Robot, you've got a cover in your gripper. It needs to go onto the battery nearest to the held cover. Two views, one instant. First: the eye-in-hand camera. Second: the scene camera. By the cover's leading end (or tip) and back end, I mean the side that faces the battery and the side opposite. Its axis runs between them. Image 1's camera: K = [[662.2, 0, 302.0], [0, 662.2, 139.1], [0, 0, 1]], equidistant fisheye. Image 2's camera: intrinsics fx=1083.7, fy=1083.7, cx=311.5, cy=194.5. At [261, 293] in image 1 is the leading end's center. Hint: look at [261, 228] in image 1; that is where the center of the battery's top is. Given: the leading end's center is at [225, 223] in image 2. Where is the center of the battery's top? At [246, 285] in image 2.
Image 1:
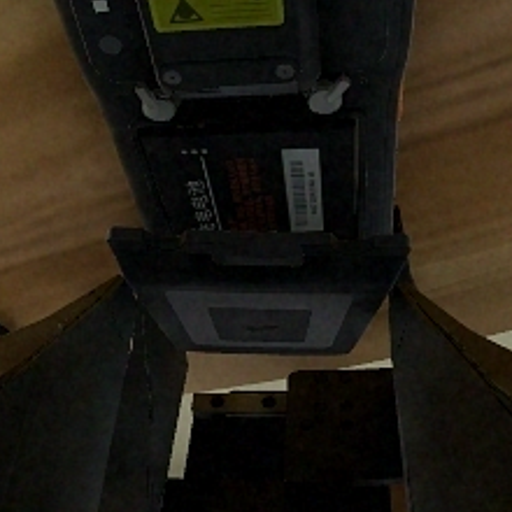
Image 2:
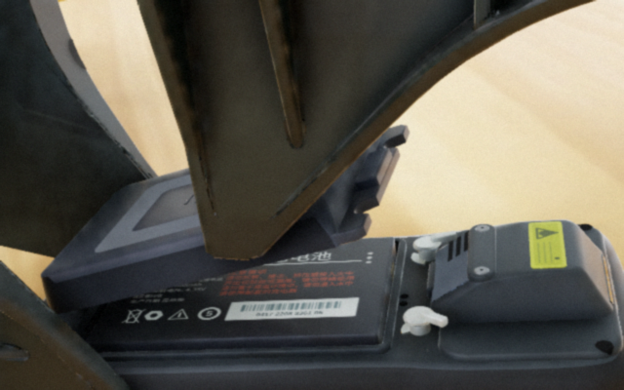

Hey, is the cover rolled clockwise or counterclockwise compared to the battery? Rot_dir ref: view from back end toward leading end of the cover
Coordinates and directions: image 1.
Clockwise
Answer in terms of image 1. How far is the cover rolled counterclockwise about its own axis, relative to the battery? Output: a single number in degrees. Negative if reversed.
-6
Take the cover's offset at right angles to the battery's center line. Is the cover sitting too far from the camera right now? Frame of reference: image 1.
Yes
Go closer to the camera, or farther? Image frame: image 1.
Closer.
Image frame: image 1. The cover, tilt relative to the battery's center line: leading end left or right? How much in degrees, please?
Left, 1 degree
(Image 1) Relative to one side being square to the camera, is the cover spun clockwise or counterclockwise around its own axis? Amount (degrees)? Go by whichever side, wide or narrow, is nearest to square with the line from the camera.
Counterclockwise, 1 degree
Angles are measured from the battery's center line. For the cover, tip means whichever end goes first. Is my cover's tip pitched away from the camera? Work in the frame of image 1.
No.
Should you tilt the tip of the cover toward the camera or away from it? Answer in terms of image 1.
away
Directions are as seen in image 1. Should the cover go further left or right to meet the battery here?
left
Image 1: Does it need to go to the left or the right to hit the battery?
left
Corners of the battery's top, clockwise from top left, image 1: [136, 138], [356, 129], [355, 293], [195, 297]
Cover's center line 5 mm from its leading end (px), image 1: [261, 312]
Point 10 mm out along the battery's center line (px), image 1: [260, 260]
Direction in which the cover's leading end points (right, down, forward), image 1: [0.01, -0.88, 0.48]
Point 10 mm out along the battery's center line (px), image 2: [240, 251]
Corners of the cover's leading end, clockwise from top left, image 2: [123, 211], [411, 131], [365, 240], [26, 322]
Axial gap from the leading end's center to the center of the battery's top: 0.018 m
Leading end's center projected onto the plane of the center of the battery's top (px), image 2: [237, 286]
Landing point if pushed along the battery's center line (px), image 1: [264, 233]
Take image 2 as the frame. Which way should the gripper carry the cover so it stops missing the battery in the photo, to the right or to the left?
It should carry it to the right.
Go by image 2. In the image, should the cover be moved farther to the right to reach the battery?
Yes
